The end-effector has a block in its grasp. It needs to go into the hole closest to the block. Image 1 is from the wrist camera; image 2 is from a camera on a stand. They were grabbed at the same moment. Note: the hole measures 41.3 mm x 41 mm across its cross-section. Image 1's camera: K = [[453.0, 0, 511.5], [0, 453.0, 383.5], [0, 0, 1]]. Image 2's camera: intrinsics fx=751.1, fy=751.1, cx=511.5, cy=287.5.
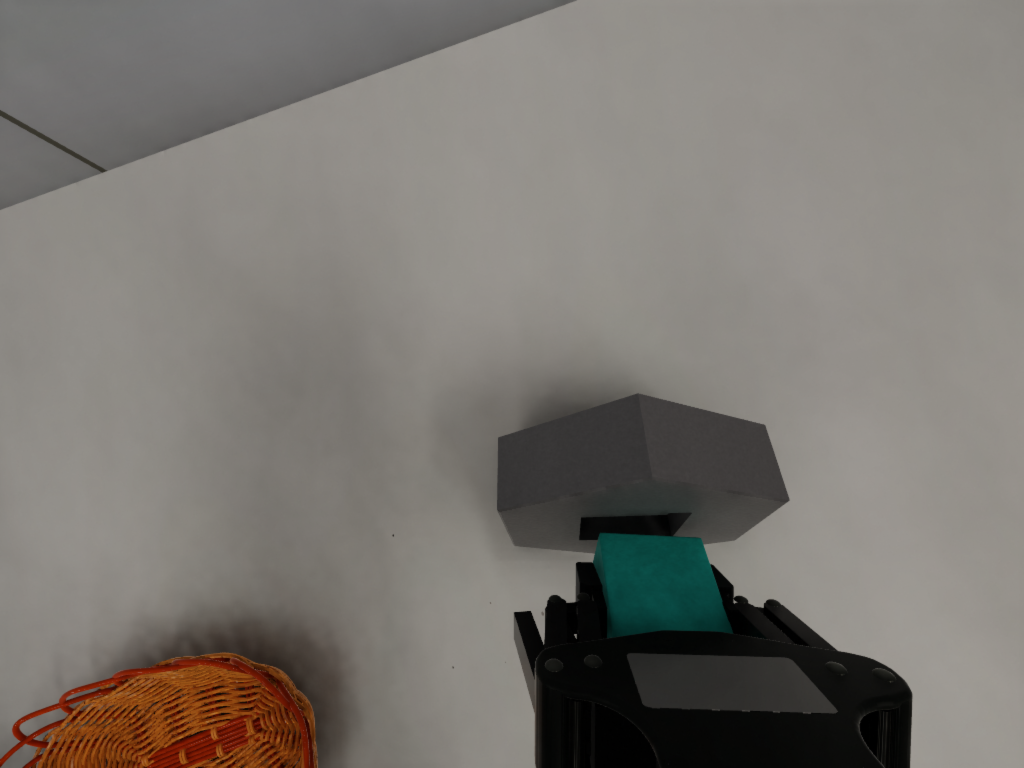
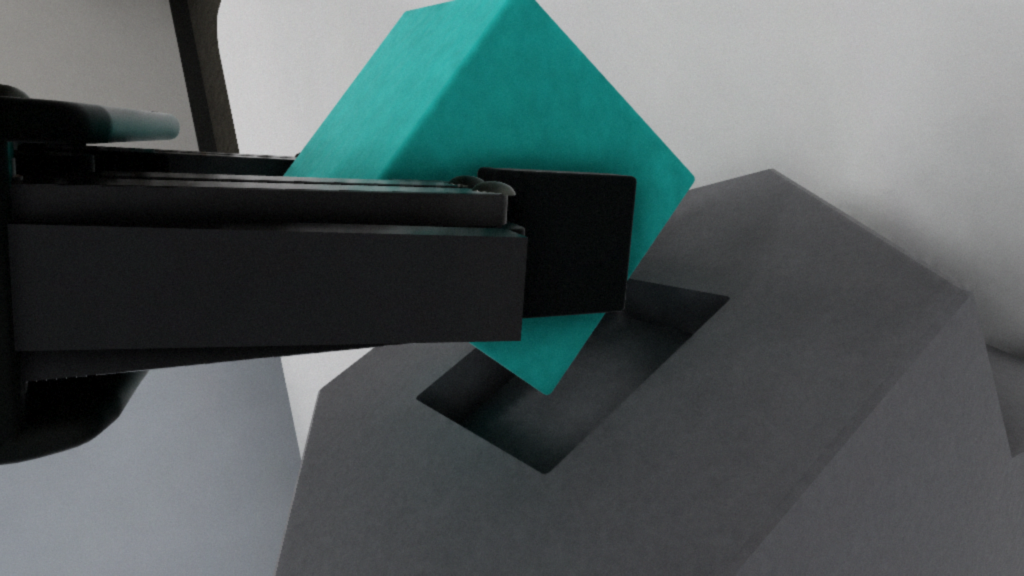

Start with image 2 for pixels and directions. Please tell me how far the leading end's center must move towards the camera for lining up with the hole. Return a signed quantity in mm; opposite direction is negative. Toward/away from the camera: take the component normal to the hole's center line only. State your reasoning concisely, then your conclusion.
Image 2: leading end at (555, 259), hole at (561, 351)
Image 1: leading end at (640, 562), hole at (630, 527)
Let g be the gap along the axis, d the offset away from image 2's camera, and s the offset to the right in image 2
s ≈ 6.2 mm
In image 2 it looks 14.2 mm out along the axis: 0.87 g + 0.5 d - 0.01 s = 14.2
In image 1 it looks 2.4 mm across the axis (right is positive): 0.82 d - 0.58 s = 2.4
Solving: g = 12.2 mm, d = 7.3 mm
Answer: 7.3

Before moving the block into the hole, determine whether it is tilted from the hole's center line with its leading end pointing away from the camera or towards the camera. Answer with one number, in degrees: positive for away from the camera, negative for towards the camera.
11

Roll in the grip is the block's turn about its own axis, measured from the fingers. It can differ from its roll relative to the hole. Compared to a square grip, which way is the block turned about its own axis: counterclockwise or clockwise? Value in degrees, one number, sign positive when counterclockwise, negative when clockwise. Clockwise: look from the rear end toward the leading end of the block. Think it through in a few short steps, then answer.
Across its leading end, its midline runs from (488, 356) to (619, 166)
Square in the fingers, that would run from (490, 357) to (616, 165)
So it's rolled about 2° clockwise
Answer: -2

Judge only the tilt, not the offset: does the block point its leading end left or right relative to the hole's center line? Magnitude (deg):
Right, 19°

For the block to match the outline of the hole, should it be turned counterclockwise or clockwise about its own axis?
Counterclockwise

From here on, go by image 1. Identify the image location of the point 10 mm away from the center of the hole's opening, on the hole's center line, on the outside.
(633, 553)

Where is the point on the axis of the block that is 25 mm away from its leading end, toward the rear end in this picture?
(653, 623)

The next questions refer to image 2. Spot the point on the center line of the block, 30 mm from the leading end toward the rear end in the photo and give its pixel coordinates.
(425, 149)

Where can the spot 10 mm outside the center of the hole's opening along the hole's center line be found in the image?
(536, 304)

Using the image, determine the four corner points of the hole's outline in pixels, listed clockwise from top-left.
(414, 398), (571, 268), (732, 297), (545, 475)

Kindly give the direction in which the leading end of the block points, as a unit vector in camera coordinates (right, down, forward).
[0.67, 0.53, 0.52]

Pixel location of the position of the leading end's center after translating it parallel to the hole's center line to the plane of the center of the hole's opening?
(583, 316)

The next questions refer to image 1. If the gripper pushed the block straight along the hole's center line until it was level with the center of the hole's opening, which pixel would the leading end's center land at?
(636, 532)
